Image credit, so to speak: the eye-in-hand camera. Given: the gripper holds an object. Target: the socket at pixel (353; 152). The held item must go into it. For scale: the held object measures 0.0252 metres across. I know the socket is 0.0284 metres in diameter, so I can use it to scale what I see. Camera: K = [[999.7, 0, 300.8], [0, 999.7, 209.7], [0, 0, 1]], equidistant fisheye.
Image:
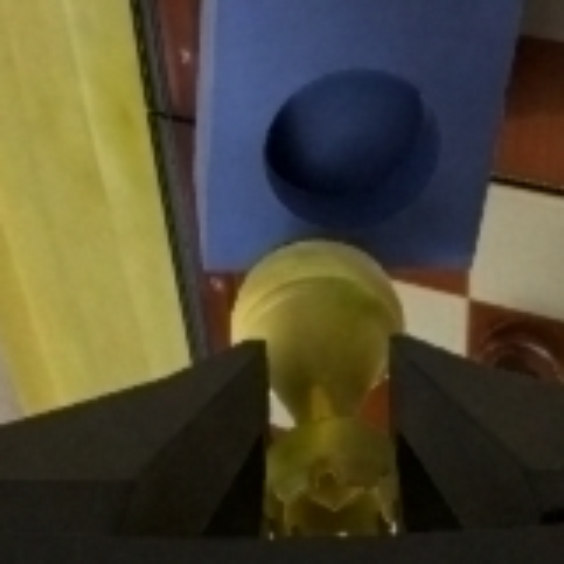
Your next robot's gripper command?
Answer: Swing the object's rear end 6° right, pivoting on its leading end. Shift the object 12.7 mm right and 12.8 mm towards the camera. Then guide it straight in.
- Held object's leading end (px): [315, 301]
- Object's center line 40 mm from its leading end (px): [333, 505]
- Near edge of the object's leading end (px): [293, 239]
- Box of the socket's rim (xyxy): [263, 68, 440, 229]
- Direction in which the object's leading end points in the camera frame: [-0.04, -0.54, 0.84]
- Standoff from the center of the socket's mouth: 17.0 mm
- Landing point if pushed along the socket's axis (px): [299, 241]
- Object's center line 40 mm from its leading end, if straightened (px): [366, 492]
